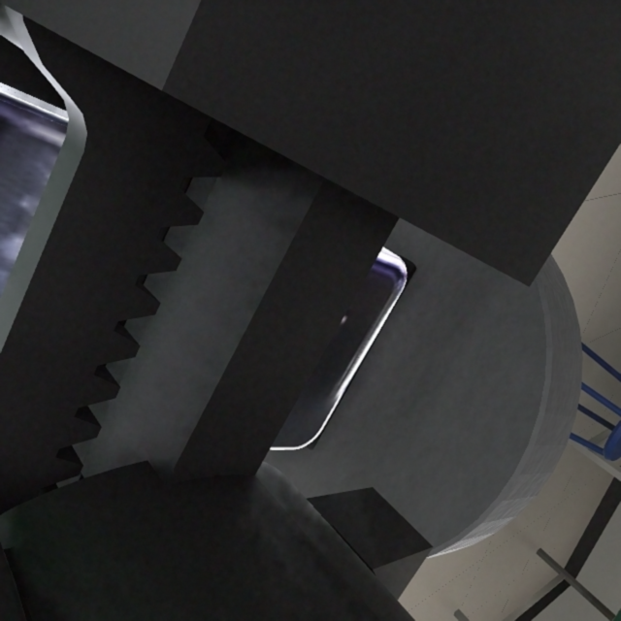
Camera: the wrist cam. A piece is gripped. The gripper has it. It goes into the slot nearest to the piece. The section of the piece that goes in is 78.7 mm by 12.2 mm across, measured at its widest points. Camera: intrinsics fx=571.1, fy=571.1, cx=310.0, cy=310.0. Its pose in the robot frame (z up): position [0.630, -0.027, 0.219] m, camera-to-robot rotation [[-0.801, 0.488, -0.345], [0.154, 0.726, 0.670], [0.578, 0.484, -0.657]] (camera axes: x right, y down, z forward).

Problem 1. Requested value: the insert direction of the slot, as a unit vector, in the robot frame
[-0.70, 0.71, 0.00]
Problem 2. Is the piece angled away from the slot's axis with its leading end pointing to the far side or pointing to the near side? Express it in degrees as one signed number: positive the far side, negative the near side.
0
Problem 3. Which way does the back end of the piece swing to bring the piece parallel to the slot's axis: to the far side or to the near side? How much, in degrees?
0°
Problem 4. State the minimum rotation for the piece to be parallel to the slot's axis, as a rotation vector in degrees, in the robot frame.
[0, 0, 0]
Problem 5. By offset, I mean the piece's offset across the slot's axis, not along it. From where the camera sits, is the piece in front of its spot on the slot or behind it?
in front
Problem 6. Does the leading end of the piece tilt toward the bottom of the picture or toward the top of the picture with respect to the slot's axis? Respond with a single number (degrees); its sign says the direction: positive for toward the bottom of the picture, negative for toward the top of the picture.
0
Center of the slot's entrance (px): (351, 353)
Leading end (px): (352, 354)
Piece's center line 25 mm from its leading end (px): (305, 345)
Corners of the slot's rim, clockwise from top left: (392, 250), (418, 265), (311, 452), (291, 430)
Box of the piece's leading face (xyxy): [300, 264, 411, 440]
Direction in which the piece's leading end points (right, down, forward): [0.68, 0.17, 0.71]
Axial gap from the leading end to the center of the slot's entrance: 1.9 mm
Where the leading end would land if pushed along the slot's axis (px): (355, 354)
